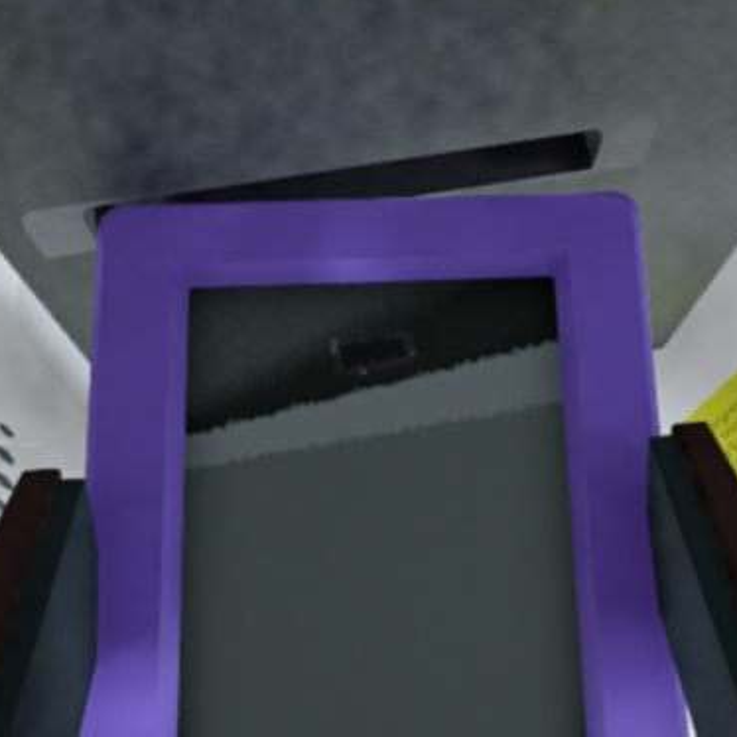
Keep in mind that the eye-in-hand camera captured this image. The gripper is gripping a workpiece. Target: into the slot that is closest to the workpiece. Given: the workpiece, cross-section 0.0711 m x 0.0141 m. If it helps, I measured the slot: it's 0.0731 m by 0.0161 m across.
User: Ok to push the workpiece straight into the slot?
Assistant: Not yet. Swing the workpiece's tail end 8° right and 5° to the far side, pivoting on its leading end. Shift the workpiece 2.5 mm left and 10.1 mm to the far side. Then push it straight in.

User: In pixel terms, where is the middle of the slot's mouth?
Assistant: (348, 187)

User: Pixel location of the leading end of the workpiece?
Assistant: (371, 212)

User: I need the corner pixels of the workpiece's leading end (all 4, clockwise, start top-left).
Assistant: (96, 198), (638, 183), (625, 225), (116, 241)

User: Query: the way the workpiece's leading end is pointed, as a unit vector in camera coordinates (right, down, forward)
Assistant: [-0.05, -0.93, 0.37]

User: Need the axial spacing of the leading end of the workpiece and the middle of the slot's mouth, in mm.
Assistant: 7.7 mm

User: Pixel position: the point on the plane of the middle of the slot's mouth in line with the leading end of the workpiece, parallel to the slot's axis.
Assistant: (362, 159)

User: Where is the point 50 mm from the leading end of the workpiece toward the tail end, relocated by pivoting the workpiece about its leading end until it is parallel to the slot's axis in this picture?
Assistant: (437, 586)

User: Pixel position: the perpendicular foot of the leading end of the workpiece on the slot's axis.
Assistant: (357, 239)
